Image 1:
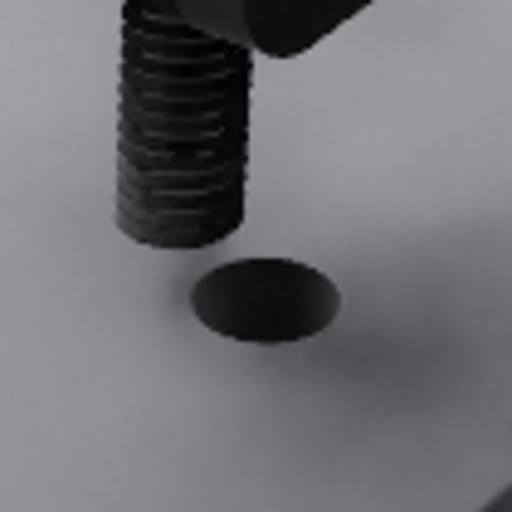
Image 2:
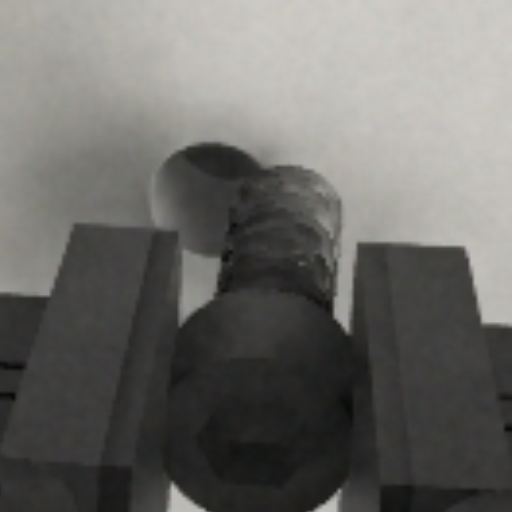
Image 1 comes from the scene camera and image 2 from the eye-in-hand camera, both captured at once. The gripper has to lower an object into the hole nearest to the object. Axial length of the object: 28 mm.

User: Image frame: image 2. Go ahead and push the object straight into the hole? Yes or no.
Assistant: No. Swing the object's rear end 5° nearer to the camera, pivoting on its leading end. Shift the object 5.4 mm to the left and 2.3 mm further from the camera. Then push it straight in.
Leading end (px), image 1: (179, 220)
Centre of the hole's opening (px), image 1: (266, 298)
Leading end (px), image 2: (287, 212)
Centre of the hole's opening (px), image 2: (212, 201)
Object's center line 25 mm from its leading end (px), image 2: (258, 416)
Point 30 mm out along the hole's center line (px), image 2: (160, 408)
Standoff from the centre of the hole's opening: 4.0 mm
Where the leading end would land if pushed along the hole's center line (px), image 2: (291, 189)
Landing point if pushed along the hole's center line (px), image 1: (179, 274)
